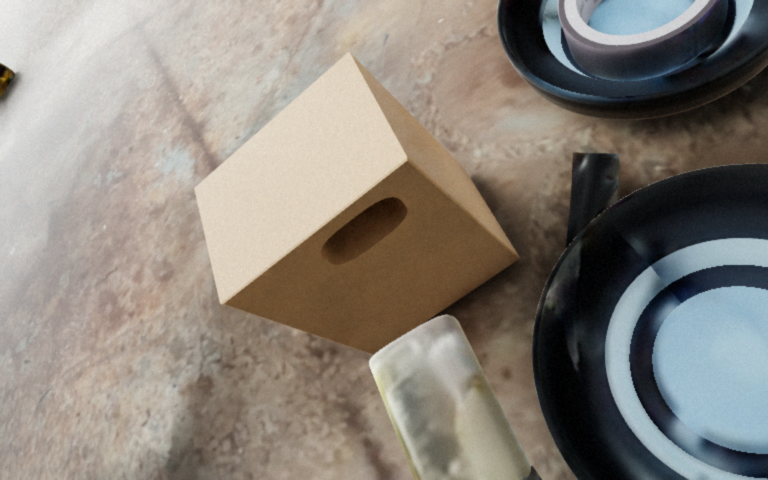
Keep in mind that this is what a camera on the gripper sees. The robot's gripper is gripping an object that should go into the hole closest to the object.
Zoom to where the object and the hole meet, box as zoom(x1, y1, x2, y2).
zoom(150, 20, 610, 480)
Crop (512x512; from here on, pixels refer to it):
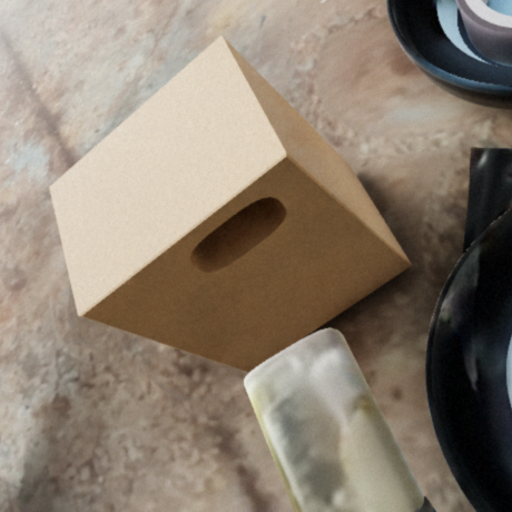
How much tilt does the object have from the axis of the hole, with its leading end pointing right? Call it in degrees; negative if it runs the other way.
-1
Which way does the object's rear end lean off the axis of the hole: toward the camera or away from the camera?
away
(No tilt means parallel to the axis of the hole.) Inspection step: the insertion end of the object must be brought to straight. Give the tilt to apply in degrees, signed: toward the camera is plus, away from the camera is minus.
-4°
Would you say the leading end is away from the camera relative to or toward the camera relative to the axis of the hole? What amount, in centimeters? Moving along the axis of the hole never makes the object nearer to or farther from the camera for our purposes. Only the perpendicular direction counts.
0.0 cm
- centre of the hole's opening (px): (238, 236)
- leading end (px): (289, 354)
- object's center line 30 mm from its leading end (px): (352, 490)
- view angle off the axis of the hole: 54°
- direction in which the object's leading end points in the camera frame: [-0.37, -0.78, 0.51]
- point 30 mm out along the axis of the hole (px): (282, 338)
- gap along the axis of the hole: 3.4 cm
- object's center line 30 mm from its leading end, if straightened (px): (348, 489)
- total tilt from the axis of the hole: 4°
